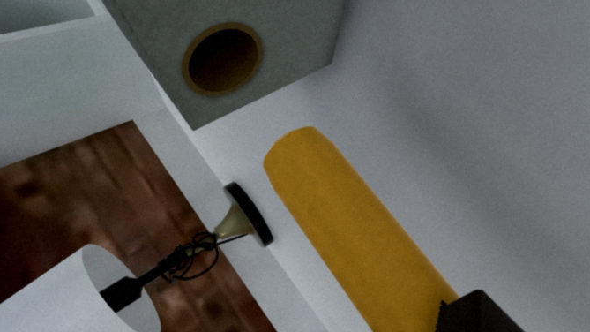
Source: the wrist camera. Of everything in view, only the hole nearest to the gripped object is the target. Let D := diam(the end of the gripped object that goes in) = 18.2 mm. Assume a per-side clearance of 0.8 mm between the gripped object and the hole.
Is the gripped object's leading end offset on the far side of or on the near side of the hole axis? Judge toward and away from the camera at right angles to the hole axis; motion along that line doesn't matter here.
Near side

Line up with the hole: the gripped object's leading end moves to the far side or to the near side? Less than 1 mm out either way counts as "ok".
Far side

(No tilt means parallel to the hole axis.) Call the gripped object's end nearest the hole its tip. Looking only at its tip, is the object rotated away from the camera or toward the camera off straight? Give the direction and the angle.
Away from the camera, 4°

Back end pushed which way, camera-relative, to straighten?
Away from the camera.

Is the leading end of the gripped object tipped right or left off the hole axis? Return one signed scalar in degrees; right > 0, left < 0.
0
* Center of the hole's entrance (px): [225, 63]
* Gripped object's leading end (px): [287, 144]
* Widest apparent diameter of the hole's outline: 74 px
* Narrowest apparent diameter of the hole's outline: 57 px
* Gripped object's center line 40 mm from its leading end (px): [391, 282]
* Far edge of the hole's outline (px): [240, 82]
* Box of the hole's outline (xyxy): [188, 28, 257, 91]
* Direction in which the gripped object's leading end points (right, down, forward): [-0.60, -0.78, 0.19]
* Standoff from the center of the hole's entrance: 0.0298 m
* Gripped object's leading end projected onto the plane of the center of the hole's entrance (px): [219, 56]
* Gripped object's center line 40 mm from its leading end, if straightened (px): [391, 279]
